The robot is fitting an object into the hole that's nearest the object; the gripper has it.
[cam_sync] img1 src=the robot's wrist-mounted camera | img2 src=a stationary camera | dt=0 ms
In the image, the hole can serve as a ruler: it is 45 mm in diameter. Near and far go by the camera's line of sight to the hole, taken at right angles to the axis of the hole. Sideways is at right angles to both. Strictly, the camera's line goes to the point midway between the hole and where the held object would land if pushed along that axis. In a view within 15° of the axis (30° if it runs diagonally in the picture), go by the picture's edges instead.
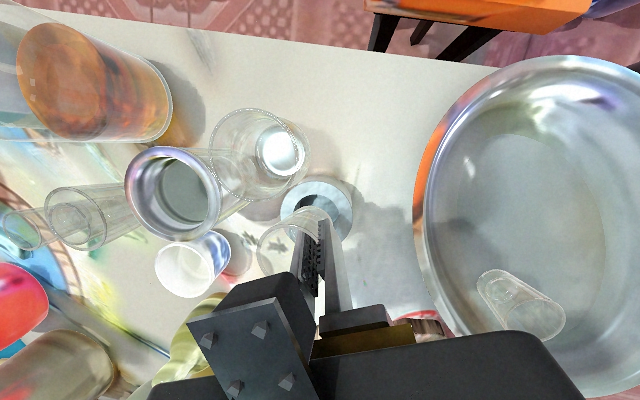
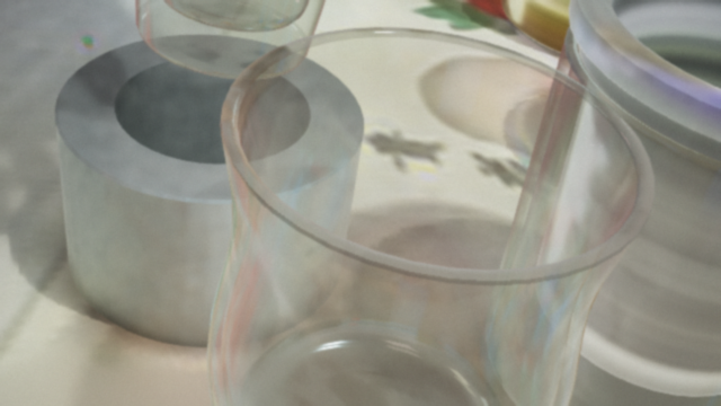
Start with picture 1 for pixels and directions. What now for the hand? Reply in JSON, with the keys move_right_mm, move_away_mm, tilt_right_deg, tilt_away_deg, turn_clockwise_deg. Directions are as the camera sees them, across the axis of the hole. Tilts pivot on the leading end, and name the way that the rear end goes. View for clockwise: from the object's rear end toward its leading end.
{"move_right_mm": 0.3, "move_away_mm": -2.3, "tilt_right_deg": 5, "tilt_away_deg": -4, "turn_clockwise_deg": 0}
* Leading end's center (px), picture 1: (312, 225)
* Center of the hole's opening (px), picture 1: (315, 217)
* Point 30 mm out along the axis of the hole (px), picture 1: (311, 229)
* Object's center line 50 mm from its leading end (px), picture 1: (293, 254)
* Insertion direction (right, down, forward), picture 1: [0.11, -0.25, 0.96]
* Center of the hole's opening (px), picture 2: (214, 106)
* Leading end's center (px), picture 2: (223, 38)
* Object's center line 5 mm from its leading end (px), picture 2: (226, 17)
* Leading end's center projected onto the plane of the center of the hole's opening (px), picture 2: (220, 102)
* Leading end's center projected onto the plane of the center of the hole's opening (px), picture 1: (314, 219)
